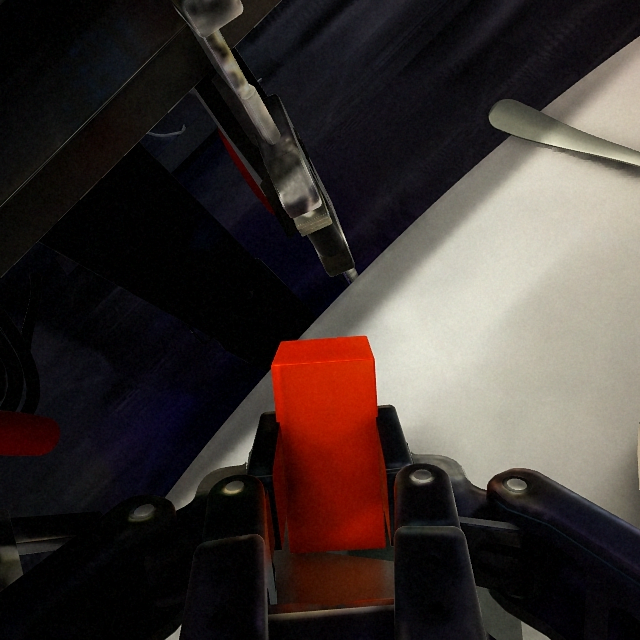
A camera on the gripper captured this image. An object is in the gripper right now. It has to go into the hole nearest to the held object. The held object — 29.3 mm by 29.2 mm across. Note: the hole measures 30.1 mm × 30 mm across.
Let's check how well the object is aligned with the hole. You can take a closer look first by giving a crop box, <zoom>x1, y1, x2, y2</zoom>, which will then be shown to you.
<zoom>130, 260, 510, 640</zoom>
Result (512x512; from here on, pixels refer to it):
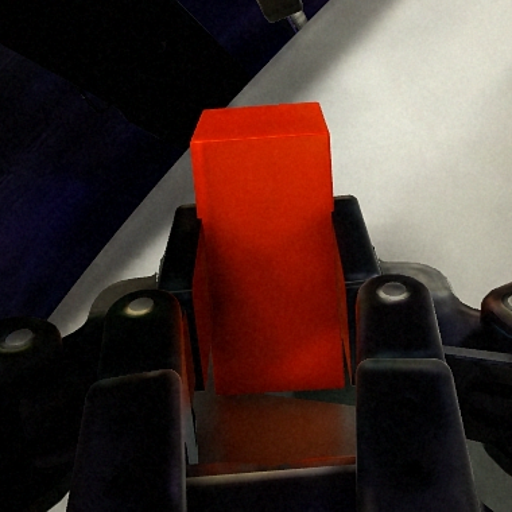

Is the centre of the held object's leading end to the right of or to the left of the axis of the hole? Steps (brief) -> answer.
Leading end at (278, 355), hole at (333, 364)
Gap along the axis ≈ 1.7 mm
Pushed straight in, it lands at (279, 361)
Its miss has a component of 53.5 px to the left
Scale that way ≈ 4.13 px/mm
Offset = 53.5 / 4.13 = 13.0 mm
So: left

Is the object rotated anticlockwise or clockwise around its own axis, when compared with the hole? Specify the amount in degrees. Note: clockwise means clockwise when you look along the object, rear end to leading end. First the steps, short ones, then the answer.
Across its leading end, its midline runs from (219, 358) to (338, 351)
Matched to the hole, that would run from (223, 348) to (337, 362)
So it's rolled about 17° anticlockwise
So: anticlockwise, 17 degrees

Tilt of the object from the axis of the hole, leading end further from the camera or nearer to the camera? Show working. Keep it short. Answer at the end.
If it were straight, the object would be seen about 60° from end-on
It's seen about 57° from end-on
Its rear end leans 60 - 57 = 3° nearer to the camera, so its leading end points further from the camera
So: further

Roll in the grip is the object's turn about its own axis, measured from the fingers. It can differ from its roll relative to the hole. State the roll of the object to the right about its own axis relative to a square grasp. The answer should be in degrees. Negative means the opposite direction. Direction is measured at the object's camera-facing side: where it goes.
-1

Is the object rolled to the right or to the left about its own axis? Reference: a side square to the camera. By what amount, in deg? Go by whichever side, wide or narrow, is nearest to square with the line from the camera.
left, 2 degrees

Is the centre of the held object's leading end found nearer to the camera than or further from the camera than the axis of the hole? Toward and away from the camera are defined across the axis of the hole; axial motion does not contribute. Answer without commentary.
further

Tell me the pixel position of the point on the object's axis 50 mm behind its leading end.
(263, 158)

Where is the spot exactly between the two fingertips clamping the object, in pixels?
(268, 235)

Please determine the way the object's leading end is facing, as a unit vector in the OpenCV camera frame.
[0.08, 0.98, 0.19]

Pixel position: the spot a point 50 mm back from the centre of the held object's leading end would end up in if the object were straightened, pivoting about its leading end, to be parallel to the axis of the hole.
(265, 155)

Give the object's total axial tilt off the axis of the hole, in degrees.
3 degrees
